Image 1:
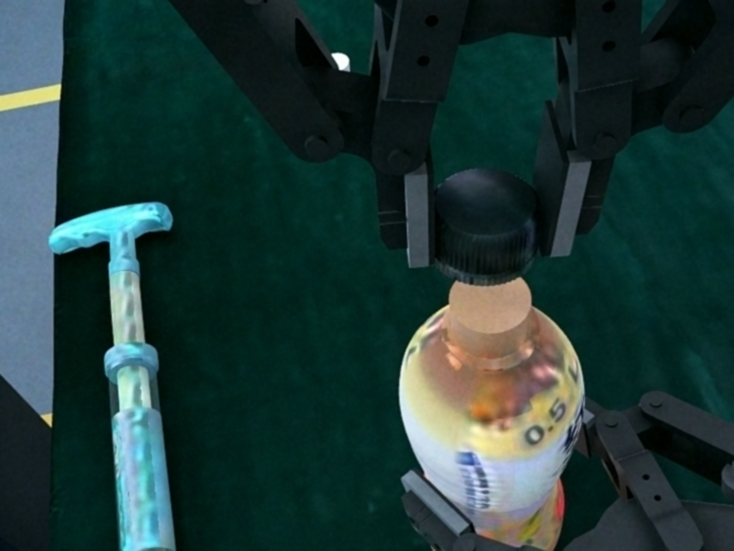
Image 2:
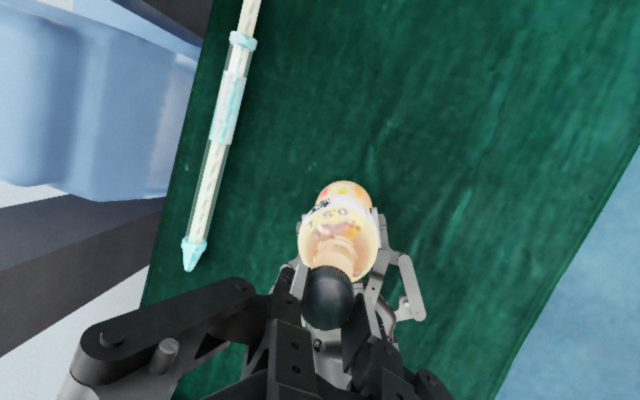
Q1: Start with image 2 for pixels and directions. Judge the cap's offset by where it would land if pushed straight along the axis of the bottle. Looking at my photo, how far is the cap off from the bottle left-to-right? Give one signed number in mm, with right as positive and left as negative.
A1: -2 mm
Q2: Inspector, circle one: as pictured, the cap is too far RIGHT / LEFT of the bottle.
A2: Left
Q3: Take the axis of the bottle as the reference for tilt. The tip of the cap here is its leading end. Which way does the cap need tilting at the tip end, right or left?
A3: Right
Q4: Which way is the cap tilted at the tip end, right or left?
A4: Left
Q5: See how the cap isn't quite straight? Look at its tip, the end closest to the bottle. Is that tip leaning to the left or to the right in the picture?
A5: Left
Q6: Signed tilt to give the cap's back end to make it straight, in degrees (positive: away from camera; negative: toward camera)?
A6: +6°
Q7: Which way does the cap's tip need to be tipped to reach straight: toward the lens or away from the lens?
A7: Toward the lens, by 6°.
